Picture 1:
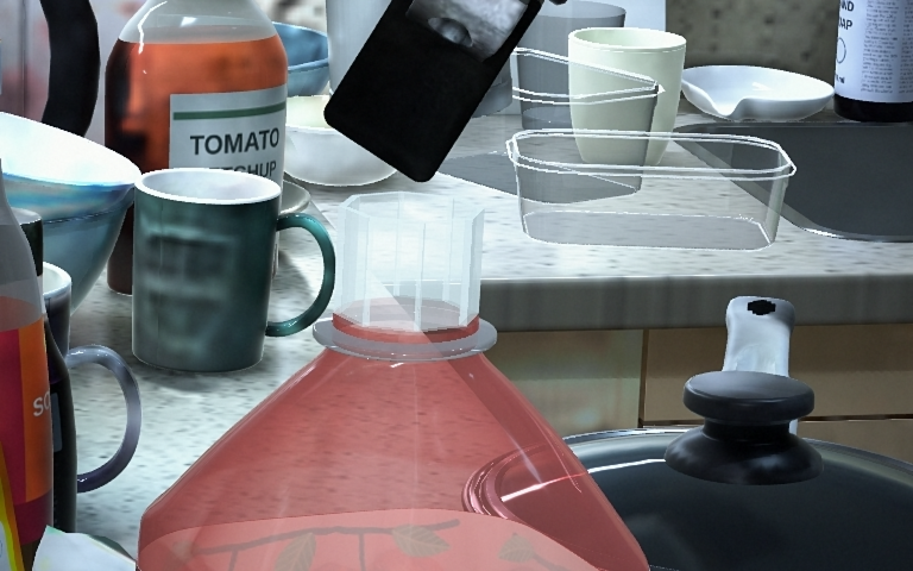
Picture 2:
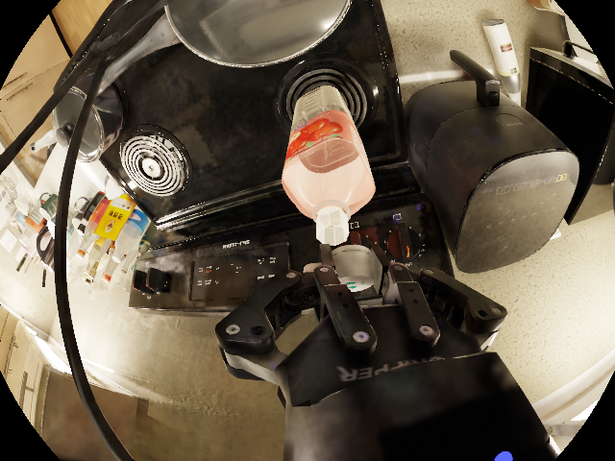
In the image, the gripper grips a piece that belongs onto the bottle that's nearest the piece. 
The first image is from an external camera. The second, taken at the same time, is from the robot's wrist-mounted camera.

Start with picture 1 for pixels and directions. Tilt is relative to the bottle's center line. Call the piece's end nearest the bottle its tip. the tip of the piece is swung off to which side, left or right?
right
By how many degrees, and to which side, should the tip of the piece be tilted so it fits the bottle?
6° to the left
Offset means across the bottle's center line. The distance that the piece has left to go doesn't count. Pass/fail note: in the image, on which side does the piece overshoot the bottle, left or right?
Right
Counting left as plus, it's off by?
-1 mm
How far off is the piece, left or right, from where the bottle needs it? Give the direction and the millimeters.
1 mm right
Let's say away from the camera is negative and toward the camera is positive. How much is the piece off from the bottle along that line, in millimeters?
+12 mm
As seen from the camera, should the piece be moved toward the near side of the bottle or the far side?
far
